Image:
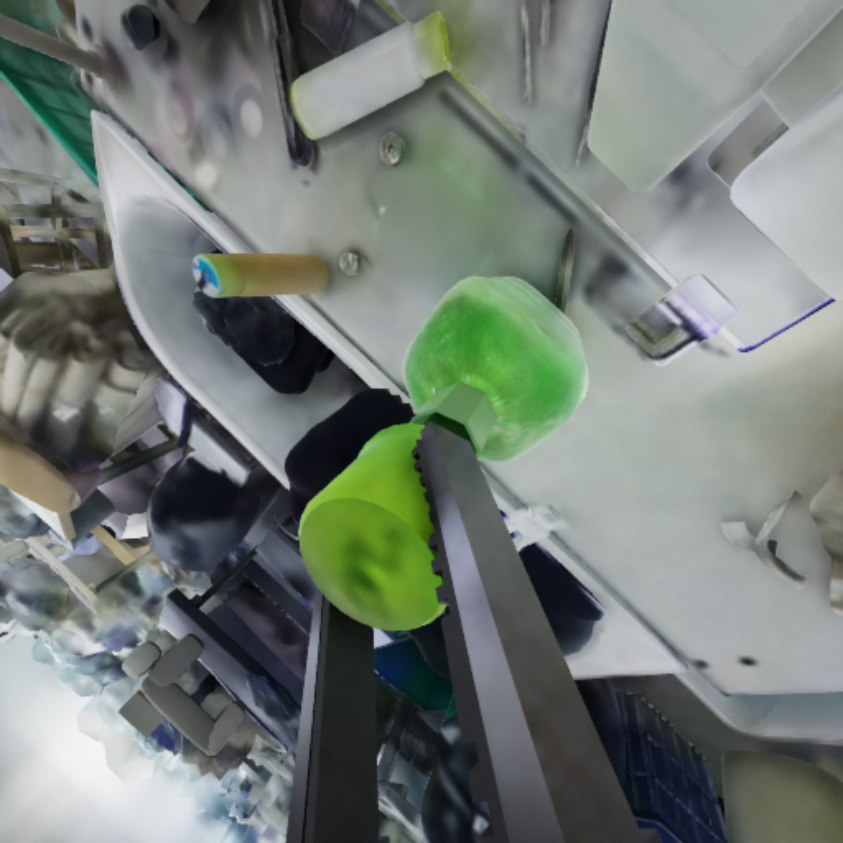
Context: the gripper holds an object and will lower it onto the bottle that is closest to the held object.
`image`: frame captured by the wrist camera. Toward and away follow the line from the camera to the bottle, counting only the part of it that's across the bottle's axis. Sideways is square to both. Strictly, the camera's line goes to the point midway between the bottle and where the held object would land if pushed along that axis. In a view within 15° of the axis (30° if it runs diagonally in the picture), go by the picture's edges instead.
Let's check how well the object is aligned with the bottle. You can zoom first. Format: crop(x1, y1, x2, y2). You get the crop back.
crop(250, 350, 530, 630)
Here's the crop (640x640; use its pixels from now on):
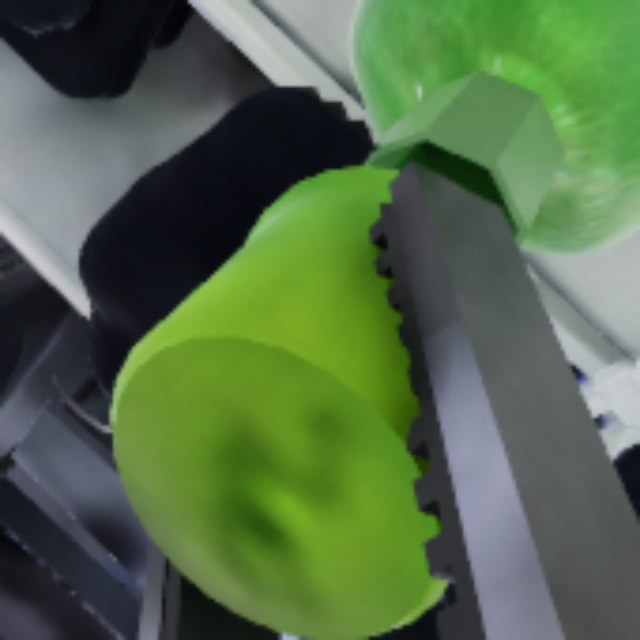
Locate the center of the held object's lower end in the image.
[377, 301]
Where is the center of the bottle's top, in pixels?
[432, 219]
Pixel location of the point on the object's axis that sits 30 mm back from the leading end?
[254, 464]
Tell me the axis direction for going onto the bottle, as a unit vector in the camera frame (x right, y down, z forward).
[0.39, -0.42, 0.82]
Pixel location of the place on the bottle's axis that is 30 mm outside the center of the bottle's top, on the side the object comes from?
[350, 337]
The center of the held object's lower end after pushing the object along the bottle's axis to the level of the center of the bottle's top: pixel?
[442, 207]
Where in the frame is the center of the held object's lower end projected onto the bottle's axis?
[366, 314]
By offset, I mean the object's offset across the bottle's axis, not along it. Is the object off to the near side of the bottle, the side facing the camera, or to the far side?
near
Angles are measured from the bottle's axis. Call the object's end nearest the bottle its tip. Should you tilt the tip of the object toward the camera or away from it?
toward
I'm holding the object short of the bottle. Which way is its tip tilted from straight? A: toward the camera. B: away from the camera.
B
